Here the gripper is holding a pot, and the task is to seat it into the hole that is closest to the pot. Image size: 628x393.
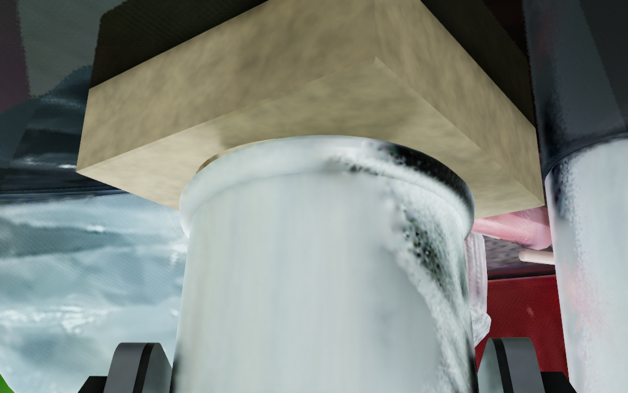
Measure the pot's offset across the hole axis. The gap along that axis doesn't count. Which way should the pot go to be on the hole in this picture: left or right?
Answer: left
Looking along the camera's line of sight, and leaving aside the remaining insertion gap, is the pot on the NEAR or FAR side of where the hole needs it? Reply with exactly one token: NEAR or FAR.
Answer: NEAR
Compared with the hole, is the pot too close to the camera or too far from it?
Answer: Too close
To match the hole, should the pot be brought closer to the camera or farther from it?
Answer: Farther
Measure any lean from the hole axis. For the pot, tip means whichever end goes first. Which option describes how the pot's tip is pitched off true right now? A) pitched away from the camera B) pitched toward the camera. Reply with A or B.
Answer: A
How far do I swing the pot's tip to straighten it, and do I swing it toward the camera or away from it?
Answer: 7°, toward the camera
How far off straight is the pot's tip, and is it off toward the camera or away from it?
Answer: 7°, away from the camera
